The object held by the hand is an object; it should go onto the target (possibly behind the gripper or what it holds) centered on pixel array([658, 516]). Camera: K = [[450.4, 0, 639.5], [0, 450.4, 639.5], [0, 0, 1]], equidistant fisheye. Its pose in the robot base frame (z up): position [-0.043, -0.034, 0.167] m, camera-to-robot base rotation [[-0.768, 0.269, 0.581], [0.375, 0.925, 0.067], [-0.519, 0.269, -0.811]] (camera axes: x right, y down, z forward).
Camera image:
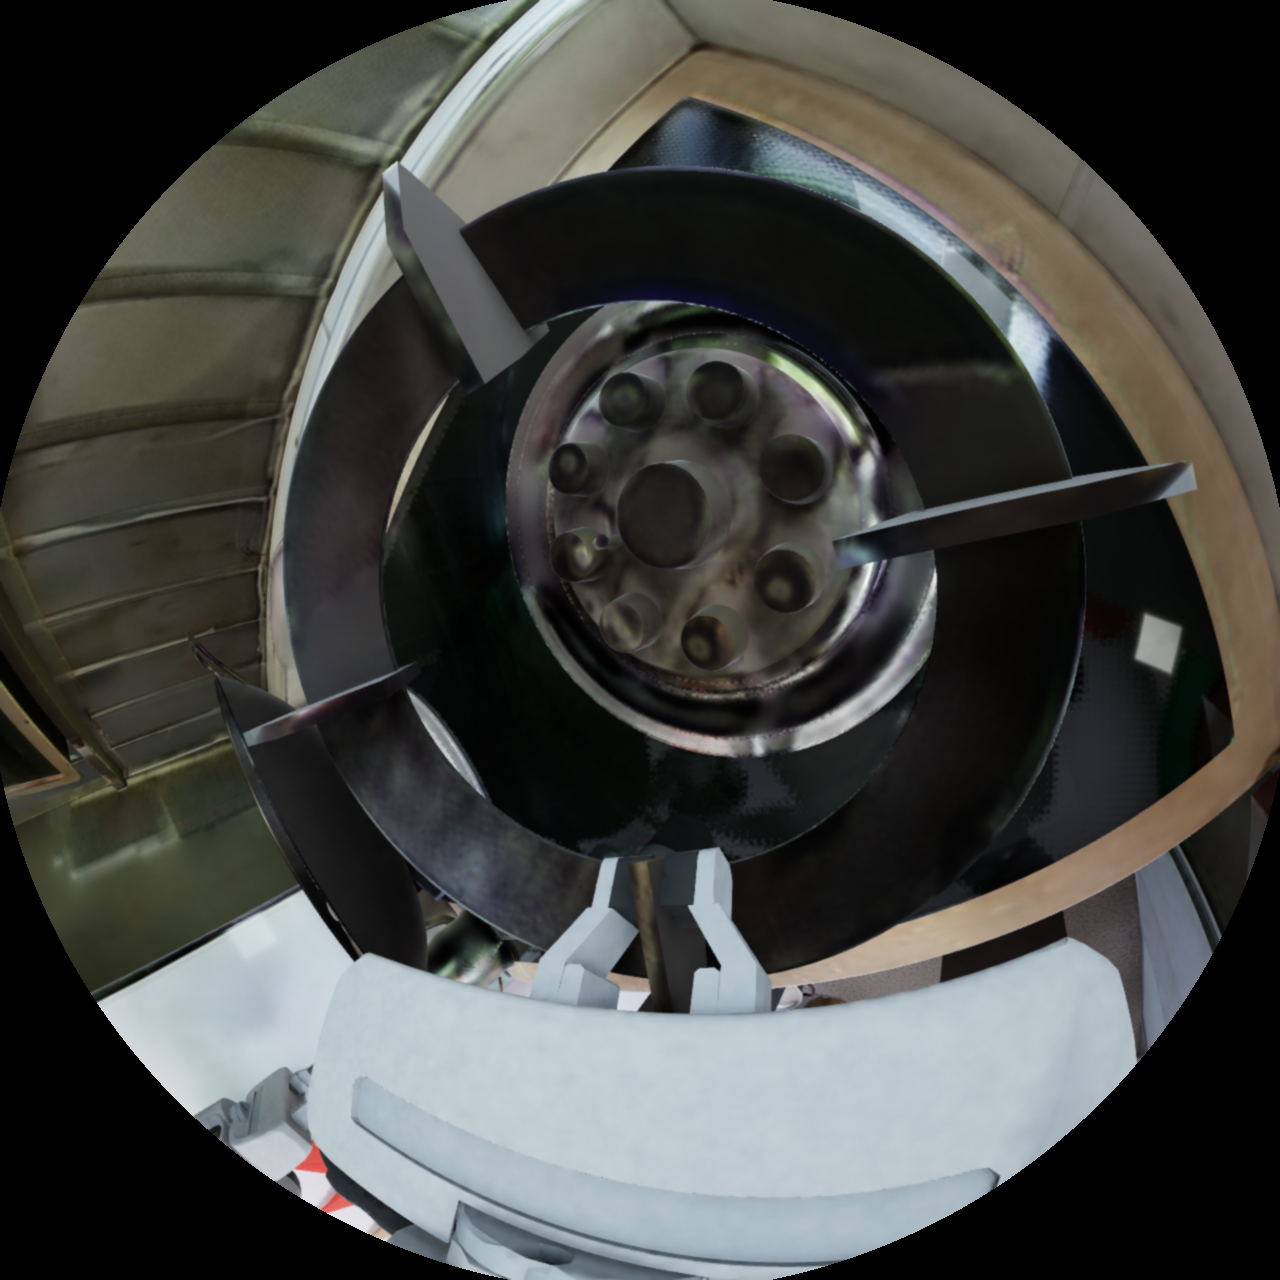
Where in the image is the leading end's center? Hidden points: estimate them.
(629, 599)
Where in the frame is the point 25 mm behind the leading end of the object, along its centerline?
(601, 612)
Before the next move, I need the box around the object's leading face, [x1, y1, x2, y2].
[398, 304, 973, 879]
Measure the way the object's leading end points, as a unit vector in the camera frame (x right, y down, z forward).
[0.28, -0.23, 0.93]
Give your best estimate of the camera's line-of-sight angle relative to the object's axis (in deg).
19
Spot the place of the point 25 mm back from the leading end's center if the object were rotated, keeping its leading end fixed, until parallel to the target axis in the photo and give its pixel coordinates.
(580, 617)
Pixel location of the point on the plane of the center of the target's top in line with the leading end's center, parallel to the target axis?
(677, 582)
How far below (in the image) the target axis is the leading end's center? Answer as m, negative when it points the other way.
+0.0262
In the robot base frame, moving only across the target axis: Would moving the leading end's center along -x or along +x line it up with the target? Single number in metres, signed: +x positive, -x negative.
-0.0031
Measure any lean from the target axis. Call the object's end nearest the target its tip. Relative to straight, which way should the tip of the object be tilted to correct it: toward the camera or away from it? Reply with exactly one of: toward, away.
toward
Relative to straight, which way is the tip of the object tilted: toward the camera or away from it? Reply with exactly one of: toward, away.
away
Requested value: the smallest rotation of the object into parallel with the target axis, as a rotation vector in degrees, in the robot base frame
[3, 16, 0]
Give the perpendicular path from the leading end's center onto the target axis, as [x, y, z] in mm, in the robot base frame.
[-3.1, -26.1, 0.0]
